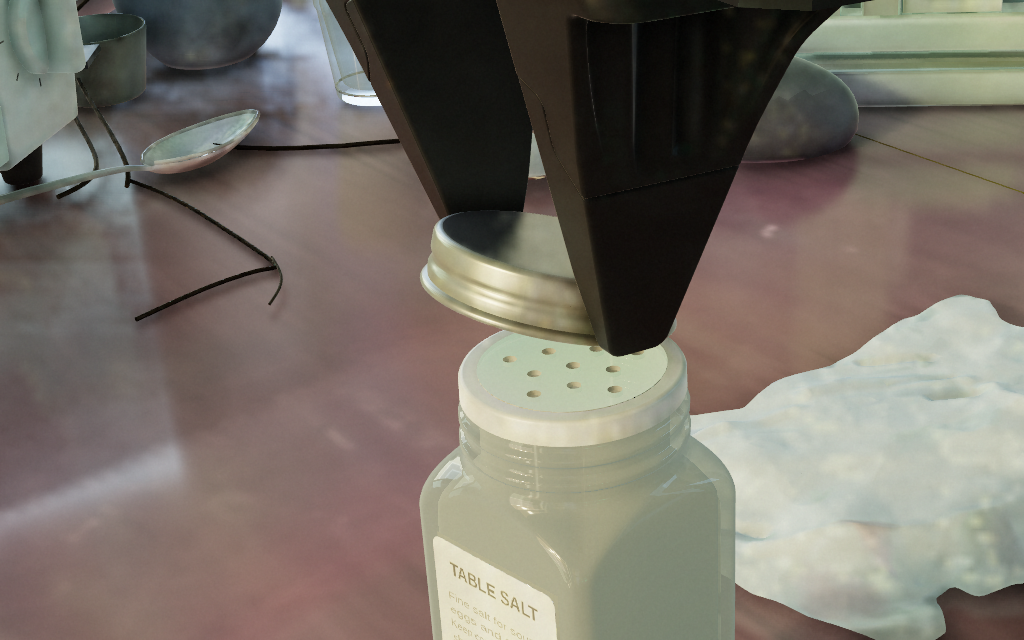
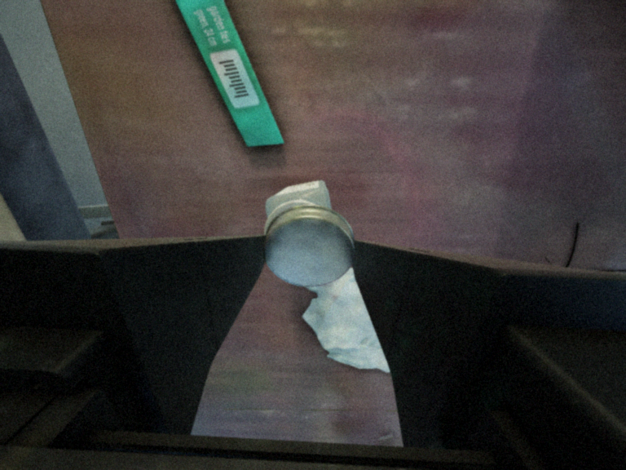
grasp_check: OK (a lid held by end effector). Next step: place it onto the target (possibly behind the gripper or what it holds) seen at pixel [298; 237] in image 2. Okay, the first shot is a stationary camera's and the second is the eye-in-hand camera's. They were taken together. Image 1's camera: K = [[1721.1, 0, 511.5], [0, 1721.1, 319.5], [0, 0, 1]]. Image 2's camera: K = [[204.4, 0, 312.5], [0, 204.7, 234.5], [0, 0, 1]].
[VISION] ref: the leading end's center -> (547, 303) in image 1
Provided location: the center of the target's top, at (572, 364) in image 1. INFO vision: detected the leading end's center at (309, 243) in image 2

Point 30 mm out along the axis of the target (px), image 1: (564, 202)
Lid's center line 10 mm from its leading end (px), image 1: (558, 247)
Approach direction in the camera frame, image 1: [0.06, 0.89, 0.44]
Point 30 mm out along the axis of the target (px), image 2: (291, 260)
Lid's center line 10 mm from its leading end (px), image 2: (309, 256)
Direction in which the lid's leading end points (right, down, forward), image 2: [0.02, -0.57, 0.82]
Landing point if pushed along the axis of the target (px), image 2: (310, 237)
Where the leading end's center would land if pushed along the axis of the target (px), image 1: (550, 350)

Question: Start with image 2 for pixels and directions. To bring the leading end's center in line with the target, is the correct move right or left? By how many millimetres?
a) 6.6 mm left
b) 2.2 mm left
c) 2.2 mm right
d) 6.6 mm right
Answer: a

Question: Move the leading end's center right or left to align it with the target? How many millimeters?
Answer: 6.6 mm left

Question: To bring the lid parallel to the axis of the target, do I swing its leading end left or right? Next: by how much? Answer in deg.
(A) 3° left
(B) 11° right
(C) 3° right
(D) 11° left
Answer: C

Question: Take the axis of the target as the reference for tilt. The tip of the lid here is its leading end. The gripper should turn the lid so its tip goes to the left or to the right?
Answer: So the tip goes to the right.

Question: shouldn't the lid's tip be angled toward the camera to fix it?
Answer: no

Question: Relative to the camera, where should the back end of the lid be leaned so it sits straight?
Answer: Toward the camera

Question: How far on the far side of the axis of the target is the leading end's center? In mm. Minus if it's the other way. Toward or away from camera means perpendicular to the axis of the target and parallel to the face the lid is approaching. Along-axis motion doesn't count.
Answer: -1.4
